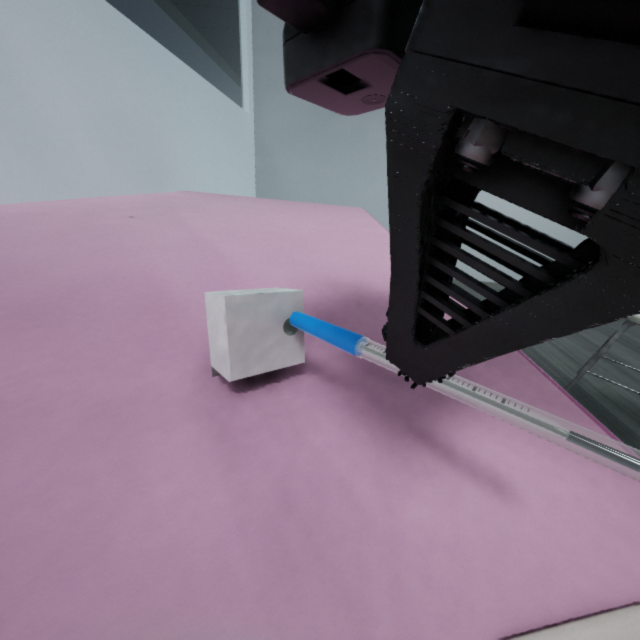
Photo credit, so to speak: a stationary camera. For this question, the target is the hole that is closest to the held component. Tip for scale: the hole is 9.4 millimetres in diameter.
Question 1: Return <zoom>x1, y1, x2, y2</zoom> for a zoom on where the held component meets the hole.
<zoom>260, 260, 360, 360</zoom>
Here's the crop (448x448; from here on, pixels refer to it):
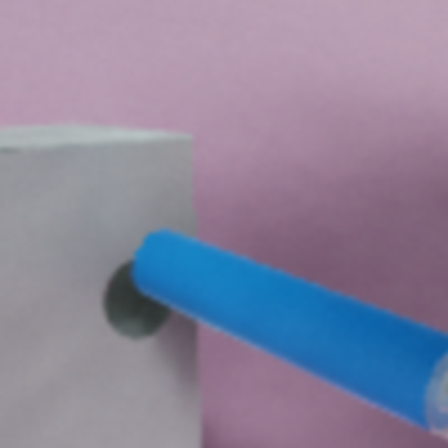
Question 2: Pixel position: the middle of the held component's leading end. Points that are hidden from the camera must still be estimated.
(154, 260)
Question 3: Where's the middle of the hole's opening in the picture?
(139, 298)
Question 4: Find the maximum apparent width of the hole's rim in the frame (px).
82 px
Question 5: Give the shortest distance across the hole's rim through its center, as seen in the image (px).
68 px
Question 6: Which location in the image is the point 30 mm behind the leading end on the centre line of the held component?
(359, 348)
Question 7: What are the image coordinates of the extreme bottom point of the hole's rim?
(128, 338)
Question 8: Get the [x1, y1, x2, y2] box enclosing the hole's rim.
[103, 258, 173, 339]
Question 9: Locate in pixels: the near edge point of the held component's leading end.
(130, 254)
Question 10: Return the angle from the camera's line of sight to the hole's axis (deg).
33 deg
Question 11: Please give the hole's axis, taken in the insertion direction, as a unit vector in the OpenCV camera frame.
[-0.60, -0.14, 0.78]
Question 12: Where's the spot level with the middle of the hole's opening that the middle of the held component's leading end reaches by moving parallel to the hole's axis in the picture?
(142, 257)
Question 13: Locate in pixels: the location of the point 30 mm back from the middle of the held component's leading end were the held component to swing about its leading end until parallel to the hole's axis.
(324, 303)
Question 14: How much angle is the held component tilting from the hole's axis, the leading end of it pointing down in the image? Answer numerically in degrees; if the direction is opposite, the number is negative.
-6
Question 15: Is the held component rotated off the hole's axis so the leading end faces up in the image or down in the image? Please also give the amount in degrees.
up, 6 deg
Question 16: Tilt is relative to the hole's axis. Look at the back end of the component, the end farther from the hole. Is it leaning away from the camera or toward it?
Away
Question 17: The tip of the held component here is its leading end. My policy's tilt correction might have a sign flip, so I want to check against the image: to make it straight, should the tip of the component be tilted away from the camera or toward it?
The tip should be tilted away from the camera.
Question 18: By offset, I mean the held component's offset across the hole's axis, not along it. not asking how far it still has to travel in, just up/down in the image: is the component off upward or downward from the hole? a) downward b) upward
b
